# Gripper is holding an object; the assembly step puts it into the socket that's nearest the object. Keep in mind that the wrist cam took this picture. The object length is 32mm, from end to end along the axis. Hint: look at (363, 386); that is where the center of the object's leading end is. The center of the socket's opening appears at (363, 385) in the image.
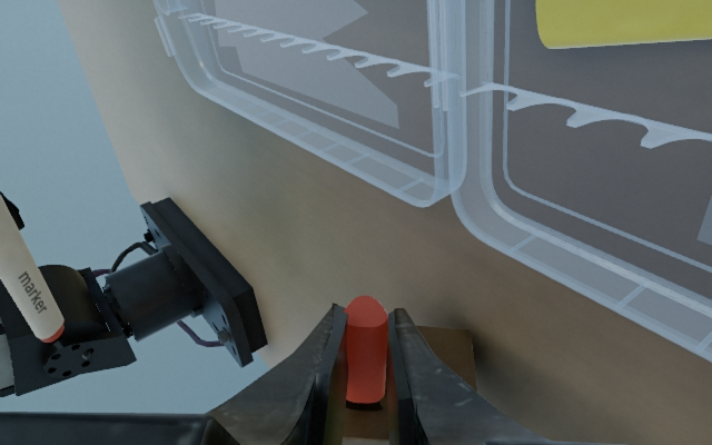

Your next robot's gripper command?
Tilt the object's tail end 7° to the right and 10° nearer to the camera, pivoting on its leading end. Move the object 3 mm further from the camera. Then push it straight in.
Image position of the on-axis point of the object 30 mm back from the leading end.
(364, 317)
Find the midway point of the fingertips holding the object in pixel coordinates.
(366, 303)
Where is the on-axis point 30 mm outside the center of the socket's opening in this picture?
(374, 337)
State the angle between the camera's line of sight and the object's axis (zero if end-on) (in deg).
35°
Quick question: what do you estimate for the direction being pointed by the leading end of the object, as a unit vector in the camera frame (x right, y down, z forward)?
[0.00, 0.79, 0.61]
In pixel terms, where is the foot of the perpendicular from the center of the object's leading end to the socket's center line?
(365, 376)
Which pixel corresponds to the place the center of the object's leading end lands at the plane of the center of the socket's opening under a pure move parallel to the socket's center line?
(361, 395)
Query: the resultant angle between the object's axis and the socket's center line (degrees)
12°
